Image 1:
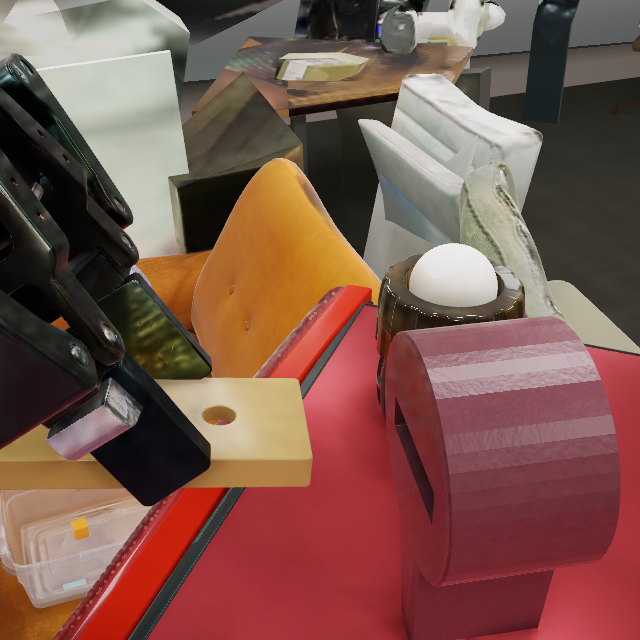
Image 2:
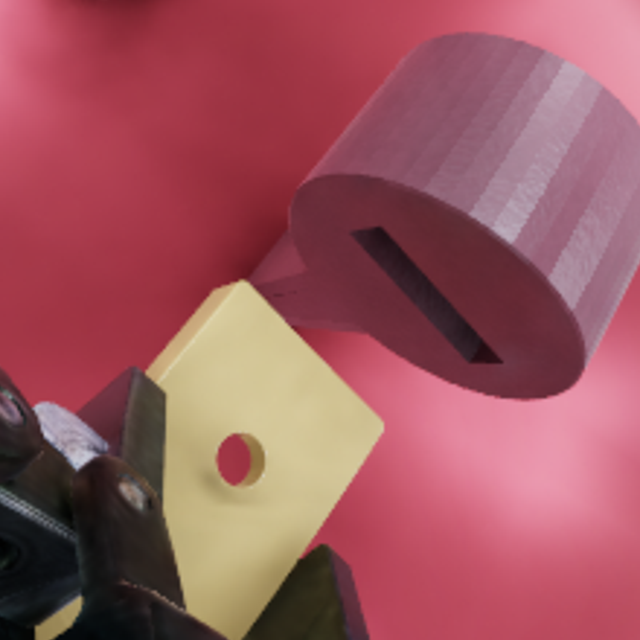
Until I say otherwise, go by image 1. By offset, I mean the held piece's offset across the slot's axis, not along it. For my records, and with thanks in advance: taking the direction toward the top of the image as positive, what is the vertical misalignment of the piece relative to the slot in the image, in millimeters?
+11.2 mm

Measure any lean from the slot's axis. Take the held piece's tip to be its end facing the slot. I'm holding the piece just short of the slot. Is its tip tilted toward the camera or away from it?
Away from the camera.

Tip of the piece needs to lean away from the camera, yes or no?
No

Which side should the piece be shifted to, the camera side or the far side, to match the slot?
The camera side, 10.9 mm.

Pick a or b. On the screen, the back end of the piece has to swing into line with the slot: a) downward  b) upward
a

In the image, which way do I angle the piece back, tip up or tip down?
Tip up
